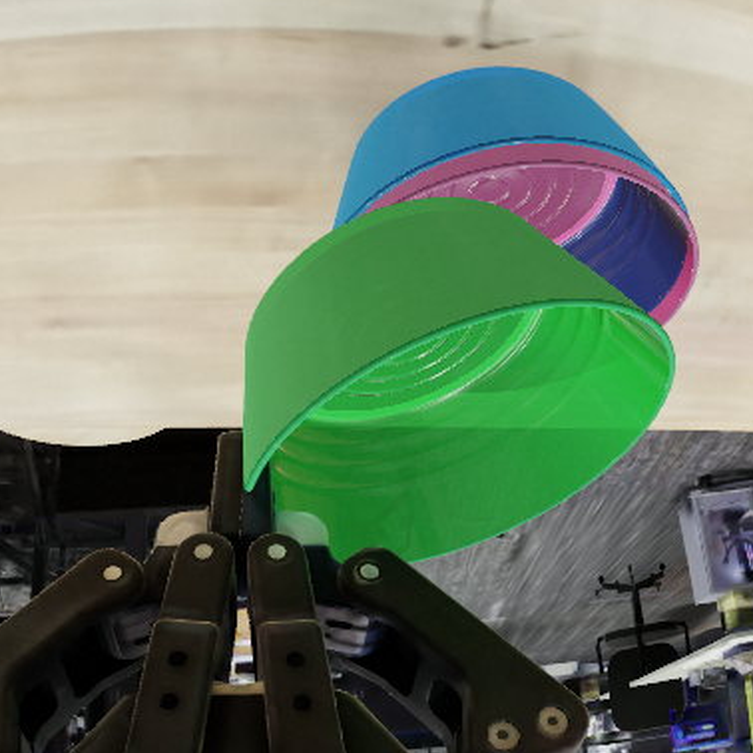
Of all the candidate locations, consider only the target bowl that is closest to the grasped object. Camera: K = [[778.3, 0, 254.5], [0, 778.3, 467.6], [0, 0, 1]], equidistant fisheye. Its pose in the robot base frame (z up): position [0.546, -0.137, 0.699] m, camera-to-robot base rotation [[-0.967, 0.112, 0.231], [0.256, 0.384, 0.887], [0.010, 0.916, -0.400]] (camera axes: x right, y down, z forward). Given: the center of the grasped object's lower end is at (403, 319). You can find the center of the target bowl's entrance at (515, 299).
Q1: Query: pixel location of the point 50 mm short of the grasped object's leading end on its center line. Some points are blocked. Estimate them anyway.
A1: (469, 465)
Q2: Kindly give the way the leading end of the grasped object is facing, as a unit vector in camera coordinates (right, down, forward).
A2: [-0.24, -0.83, 0.50]
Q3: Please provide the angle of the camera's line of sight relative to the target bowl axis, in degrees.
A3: 56.1°
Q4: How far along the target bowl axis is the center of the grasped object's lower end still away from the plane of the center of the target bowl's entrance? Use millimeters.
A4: 12 mm
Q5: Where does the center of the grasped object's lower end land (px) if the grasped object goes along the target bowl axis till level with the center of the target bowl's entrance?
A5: (398, 286)
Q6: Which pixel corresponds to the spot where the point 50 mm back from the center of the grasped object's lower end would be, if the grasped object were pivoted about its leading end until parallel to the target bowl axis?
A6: (421, 481)
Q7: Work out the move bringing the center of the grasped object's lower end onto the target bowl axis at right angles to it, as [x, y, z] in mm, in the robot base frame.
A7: [-35.4, 14.7, 0.0]
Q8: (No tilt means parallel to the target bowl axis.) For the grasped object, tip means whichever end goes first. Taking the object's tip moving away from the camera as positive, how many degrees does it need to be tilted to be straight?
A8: -2.5°
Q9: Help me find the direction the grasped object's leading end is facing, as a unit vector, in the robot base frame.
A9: [0.25, 0.06, -0.97]
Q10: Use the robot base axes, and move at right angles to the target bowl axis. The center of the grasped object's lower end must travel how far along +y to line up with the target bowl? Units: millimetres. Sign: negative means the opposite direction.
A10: +15
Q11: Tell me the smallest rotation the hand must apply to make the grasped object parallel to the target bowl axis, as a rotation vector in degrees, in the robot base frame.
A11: [-3, 14, 0]
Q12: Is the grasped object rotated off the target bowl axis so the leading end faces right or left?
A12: Left
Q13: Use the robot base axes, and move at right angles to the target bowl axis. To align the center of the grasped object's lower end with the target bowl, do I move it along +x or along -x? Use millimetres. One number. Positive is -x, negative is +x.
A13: +35
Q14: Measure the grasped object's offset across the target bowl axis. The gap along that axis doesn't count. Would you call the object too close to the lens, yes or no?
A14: Yes
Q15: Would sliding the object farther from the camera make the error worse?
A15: No
